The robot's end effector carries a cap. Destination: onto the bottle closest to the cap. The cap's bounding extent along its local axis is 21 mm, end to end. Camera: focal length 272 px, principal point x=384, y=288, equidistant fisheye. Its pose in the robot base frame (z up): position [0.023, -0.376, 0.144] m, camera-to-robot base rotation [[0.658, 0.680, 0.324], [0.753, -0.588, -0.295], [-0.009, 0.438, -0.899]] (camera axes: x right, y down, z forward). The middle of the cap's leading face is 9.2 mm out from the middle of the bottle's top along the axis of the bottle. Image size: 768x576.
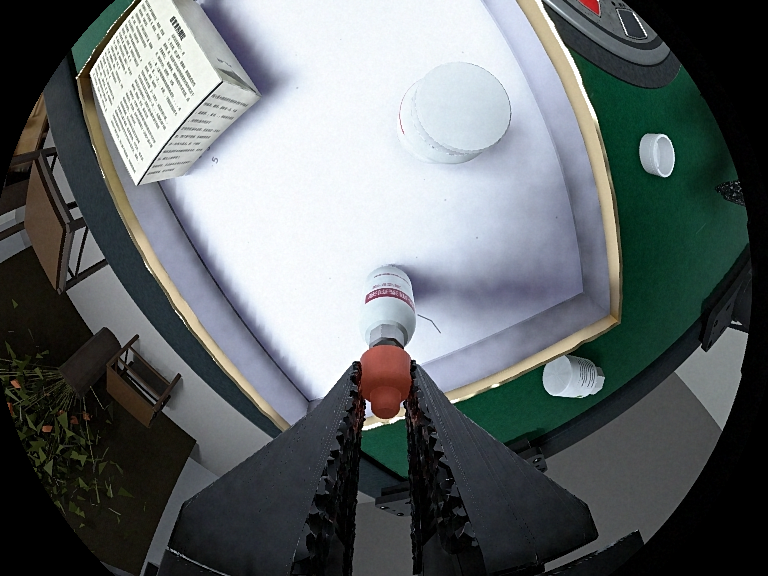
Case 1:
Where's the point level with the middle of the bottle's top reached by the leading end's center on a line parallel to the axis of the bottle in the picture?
x=385, y=347
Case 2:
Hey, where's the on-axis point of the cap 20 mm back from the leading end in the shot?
x=385, y=410
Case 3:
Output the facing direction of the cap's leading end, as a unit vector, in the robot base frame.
[-0.08, 0.06, -1.00]
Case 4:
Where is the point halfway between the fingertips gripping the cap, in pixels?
x=385, y=374
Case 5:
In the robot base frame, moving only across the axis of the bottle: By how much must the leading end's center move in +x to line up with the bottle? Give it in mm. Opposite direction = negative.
+1.6
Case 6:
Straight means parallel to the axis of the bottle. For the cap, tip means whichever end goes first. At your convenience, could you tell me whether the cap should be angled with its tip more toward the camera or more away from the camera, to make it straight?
Away
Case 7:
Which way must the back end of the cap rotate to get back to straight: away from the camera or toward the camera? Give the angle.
Toward the camera, 6°
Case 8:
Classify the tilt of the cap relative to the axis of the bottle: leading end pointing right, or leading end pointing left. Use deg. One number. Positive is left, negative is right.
0
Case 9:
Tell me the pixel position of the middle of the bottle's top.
x=386, y=351
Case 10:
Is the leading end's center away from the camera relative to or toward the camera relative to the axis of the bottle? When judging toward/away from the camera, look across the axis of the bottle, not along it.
toward
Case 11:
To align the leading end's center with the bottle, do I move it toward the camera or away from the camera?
away
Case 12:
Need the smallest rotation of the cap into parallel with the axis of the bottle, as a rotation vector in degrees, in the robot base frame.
[-4, -4, 0]
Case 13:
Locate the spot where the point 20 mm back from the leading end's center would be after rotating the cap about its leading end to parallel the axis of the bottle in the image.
x=385, y=407
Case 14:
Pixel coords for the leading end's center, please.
x=385, y=363
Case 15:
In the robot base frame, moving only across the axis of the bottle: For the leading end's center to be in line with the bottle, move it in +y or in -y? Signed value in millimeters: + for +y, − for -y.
-1.2
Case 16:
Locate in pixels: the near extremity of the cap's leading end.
x=385, y=344
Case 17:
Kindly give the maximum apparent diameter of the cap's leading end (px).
53 px
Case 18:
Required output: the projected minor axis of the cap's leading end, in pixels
36 px
